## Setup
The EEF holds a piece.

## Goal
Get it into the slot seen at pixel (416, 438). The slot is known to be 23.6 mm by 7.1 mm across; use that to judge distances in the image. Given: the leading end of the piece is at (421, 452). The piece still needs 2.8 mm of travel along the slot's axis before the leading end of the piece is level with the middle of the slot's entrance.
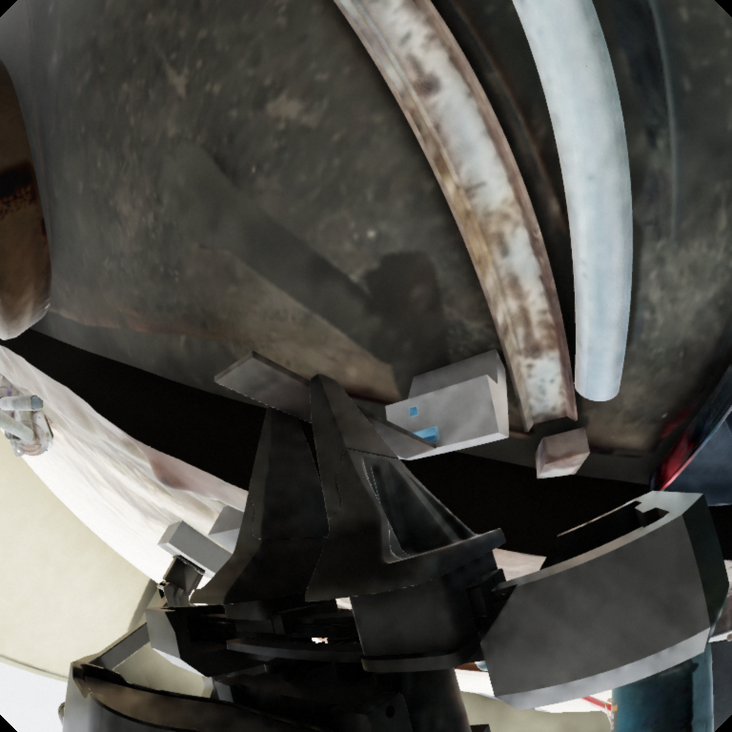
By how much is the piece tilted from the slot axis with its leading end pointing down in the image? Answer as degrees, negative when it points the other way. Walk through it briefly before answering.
Leading end at (421, 452)
50 mm back along its center line: (365, 427)
If it were straight, that would be at (367, 443)
The difference has a component of 14.8 px up in the image
At about 2.31 px/mm, that's 14.8 / 2.31 = 6.4 mm
Its tail end leans asin(6.4 / 50) = 7° that way, so its leading end points down in the image
=> 7

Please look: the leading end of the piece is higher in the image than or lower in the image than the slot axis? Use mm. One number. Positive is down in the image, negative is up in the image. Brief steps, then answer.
Leading end at (421, 452), slot at (416, 438)
Gap along the axis ≈ 2.8 mm
Pushed straight in, it lands at (423, 452)
Its miss has a component of 13.1 px down in the image
Scale that way ≈ 1.79 px/mm
Offset = 13.1 / 1.79 = 7.3 mm
=> 7.3

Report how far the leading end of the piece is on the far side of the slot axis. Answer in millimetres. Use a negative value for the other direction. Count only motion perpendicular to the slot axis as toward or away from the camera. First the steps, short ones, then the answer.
Leading end at (421, 452), slot at (416, 438)
Gap along the axis ≈ 2.8 mm
Pushed straight in, it lands at (423, 452)
Its miss has a component of 9.4 px closer to the camera
Scale that way ≈ 1.58 px/mm
Offset = 9.4 / 1.58 = 5.9 mm
=> -5.9

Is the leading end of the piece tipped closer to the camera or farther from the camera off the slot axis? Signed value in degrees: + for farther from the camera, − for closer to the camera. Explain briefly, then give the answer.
If it were straight, the piece would be seen about 28° from end-on
It's seen about 32° from end-on
Its tail end leans 32 - 28 = 4° farther from the camera, so its leading end points closer to the camera
=> -4

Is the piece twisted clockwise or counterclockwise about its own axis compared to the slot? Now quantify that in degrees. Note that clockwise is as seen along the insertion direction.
Counterclockwise, 8 degrees

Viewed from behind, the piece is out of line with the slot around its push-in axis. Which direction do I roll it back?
Clockwise

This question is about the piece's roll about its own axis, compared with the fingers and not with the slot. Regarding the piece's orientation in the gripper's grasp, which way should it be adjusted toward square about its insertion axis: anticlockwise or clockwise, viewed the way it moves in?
Anticlockwise

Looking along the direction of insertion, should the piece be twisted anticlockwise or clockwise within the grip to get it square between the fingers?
anticlockwise

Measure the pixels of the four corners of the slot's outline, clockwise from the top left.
(398, 436), (434, 427), (436, 439), (399, 448)

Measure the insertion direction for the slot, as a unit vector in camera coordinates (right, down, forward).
[0.59, 0.28, 0.76]

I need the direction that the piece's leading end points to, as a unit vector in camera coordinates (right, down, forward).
[0.60, 0.40, 0.69]

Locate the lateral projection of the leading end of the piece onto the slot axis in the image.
(414, 437)
